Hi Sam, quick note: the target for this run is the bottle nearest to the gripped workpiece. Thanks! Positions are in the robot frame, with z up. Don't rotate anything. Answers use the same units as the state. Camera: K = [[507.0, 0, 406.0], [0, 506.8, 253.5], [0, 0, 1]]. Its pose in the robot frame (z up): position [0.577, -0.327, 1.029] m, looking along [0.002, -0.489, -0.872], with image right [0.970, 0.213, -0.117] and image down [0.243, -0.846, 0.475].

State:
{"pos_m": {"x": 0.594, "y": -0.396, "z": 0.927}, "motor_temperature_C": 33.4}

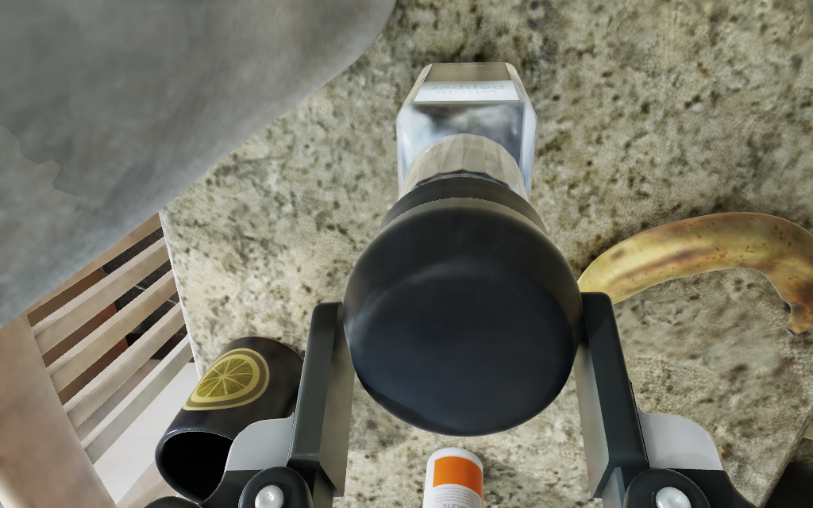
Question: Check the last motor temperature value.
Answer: 33.4 C

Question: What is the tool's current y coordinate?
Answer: -0.396

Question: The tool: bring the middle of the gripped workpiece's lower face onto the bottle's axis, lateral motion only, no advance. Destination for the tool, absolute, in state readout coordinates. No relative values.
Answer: {"x": 0.594, "y": -0.399, "z": 0.927}
